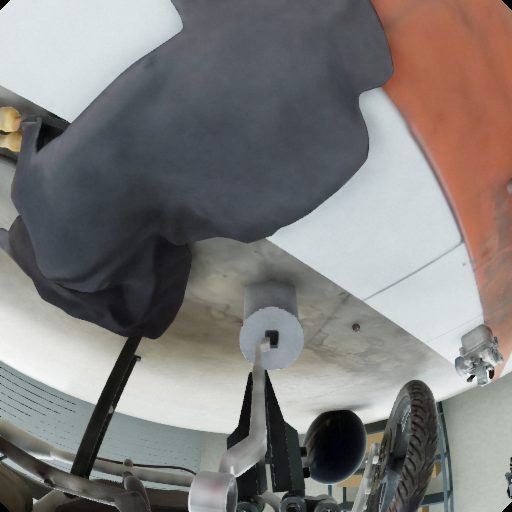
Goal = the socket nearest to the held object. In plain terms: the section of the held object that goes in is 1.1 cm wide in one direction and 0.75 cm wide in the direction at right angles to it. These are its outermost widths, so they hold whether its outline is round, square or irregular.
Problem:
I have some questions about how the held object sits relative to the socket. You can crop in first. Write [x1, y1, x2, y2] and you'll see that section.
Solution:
[200, 300, 300, 400]
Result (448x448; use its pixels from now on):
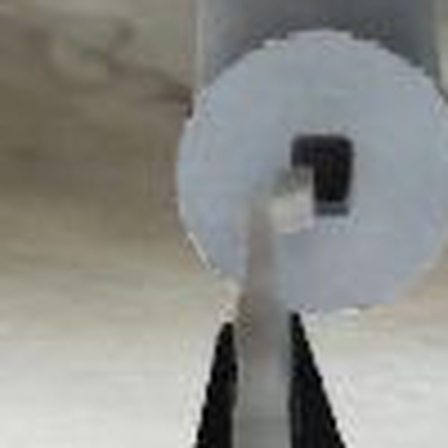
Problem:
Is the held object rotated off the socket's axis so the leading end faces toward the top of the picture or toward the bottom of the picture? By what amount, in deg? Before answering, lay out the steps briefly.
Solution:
Leading end at [295, 191]
50 mm back along its center line: [301, 267]
If it were straight, that would be at [290, 248]
The difference has a component of 18.9 px toward the bottom of the picture
At about 7.1 px/mm, that's 18.9 / 7.1 = 2.7 mm
Its back end leans asin(2.7 / 50) = 3° that way, so its leading end points toward the top of the picture
Final answer: up, 3 degrees
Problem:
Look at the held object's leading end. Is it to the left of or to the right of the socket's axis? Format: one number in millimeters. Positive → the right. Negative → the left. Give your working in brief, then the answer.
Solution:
Leading end at [295, 191], socket at [321, 176]
Gap along the axis ≈ 1.7 mm
Pushed straight in, it lands at [295, 190]
Its miss has a component of 26.0 px to the left
Scale that way ≈ 5.56 px/mm
Offset = 26.0 / 5.56 = 4.7 mm
Final answer: -4.7
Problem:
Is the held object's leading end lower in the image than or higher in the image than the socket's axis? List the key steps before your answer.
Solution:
Leading end at [295, 191], socket at [321, 176]
Gap along the axis ≈ 1.7 mm
Pushed straight in, it lands at [295, 190]
Its miss has a component of 13.6 px toward the bottom of the picture
Scale that way ≈ 5.39 px/mm
Offset = 13.6 / 5.39 = 2.5 mm
Final answer: lower
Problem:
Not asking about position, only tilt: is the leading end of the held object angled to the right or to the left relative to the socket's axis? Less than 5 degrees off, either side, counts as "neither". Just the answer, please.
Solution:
neither
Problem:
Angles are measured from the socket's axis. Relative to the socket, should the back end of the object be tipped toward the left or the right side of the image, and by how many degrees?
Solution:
Toward the left side, 2 degrees
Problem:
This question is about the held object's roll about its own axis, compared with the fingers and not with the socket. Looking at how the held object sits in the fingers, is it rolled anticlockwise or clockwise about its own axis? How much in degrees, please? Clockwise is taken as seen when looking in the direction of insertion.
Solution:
clockwise, 5 degrees
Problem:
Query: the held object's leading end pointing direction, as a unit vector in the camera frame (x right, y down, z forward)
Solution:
[0.02, 0.14, 0.99]
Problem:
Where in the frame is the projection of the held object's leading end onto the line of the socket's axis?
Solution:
[321, 177]
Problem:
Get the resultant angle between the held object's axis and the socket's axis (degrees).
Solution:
3 degrees
